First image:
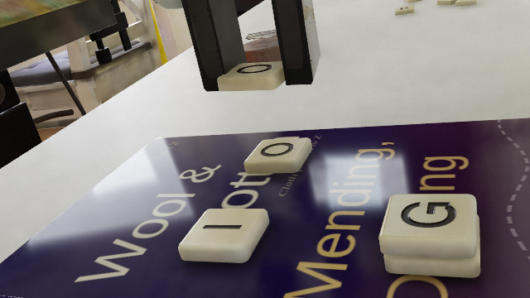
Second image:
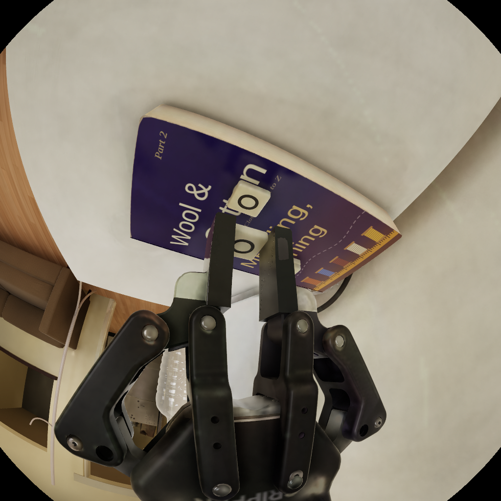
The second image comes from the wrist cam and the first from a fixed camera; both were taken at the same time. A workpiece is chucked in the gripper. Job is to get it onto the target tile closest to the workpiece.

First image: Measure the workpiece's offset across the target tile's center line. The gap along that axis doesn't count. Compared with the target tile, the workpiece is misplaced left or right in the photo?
Left
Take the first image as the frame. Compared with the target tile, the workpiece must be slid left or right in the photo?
Right
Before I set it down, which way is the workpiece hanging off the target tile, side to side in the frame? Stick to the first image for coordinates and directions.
Left
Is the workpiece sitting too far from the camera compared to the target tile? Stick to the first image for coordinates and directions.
No
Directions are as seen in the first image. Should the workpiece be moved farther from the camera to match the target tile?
Yes
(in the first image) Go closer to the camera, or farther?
Farther.
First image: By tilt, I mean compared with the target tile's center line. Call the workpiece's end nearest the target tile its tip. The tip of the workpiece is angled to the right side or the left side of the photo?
It is angled to the left side.
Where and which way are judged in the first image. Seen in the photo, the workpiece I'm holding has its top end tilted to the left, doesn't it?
No
